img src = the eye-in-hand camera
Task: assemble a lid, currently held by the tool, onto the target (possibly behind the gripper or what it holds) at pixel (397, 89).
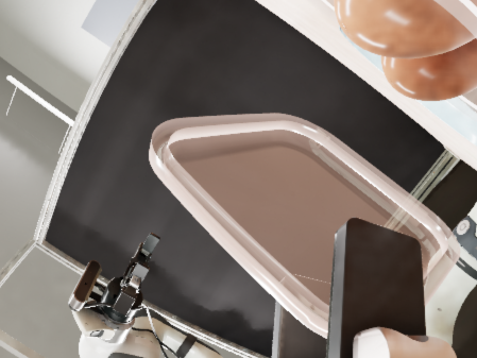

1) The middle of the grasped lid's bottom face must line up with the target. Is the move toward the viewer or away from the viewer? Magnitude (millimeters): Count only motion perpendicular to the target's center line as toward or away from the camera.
Hard to tell from this view: probably between 2 mm toward and 17 mm away. I'd look again from closer, or from another side.
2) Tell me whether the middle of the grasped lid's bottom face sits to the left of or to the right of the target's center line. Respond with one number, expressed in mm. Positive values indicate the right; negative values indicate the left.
+2
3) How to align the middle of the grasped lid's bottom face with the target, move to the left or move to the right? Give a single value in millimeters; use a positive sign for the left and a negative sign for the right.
+2
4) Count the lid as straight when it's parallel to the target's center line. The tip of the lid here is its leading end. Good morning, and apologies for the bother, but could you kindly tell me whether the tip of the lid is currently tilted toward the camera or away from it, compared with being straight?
Toward
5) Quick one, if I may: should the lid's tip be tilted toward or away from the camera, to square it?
Away
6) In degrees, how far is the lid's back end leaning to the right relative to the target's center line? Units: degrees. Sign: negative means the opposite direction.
+6.9
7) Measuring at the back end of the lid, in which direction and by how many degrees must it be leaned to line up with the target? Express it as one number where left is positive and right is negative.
+6.9°
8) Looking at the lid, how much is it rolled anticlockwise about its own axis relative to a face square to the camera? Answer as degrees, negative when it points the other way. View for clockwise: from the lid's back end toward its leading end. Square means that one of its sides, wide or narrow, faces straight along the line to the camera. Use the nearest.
+21.5
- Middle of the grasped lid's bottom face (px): x=324, y=191
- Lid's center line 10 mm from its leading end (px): x=312, y=212
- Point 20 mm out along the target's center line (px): x=362, y=134
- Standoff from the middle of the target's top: 44 mm
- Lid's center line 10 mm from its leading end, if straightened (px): x=308, y=212
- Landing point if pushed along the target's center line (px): x=401, y=92
